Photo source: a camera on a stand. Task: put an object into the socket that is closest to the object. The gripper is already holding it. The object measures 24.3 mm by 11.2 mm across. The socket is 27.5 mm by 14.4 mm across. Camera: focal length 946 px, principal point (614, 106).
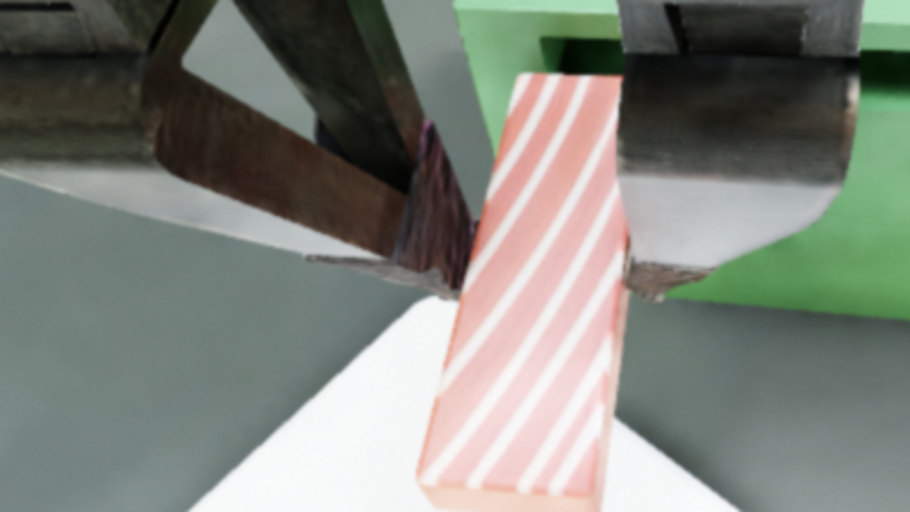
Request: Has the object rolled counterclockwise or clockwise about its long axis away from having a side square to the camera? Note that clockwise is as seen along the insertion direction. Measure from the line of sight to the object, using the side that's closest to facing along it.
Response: Counterclockwise

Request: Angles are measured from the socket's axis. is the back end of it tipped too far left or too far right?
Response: right

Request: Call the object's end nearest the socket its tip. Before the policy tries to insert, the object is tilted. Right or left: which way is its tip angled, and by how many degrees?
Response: Left, 4.5 degrees

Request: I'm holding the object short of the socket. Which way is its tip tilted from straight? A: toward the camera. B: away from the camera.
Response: A

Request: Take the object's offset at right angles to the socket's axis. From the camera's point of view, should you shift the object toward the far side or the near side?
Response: The near side

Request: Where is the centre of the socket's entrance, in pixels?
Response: (616, 68)

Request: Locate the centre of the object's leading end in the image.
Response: (585, 93)

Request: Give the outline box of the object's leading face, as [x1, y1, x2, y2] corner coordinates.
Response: [517, 70, 651, 115]

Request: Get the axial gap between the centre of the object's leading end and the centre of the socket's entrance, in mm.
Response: 3.9 mm

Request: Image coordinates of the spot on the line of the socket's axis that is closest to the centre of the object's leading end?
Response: (612, 82)

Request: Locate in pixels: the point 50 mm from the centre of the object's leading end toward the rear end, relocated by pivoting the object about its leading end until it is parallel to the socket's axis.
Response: (517, 322)

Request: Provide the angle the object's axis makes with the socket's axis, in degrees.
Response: 5.6 degrees
